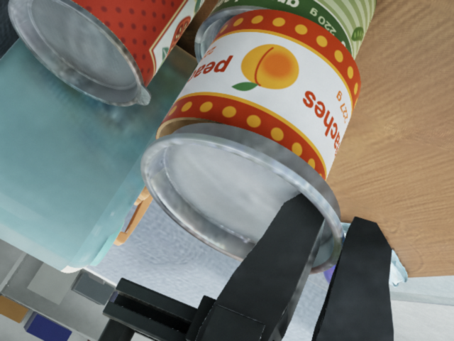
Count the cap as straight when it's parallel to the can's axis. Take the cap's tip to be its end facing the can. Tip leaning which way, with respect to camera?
Away from the camera.

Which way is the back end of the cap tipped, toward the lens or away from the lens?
Toward the lens

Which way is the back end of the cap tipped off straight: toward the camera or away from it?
The back end is tipped toward the camera.

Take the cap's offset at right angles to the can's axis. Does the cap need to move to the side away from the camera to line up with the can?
Yes

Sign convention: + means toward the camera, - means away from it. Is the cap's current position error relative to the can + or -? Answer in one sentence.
The error is +.

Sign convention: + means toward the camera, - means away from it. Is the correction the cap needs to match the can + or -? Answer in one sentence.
The correction is -.

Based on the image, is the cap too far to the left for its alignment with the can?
No

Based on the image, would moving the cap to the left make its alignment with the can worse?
No

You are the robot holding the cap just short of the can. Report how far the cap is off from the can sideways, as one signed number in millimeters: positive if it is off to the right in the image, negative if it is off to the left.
+7.0 mm

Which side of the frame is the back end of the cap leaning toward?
Left

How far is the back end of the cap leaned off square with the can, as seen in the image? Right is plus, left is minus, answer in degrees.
-2°
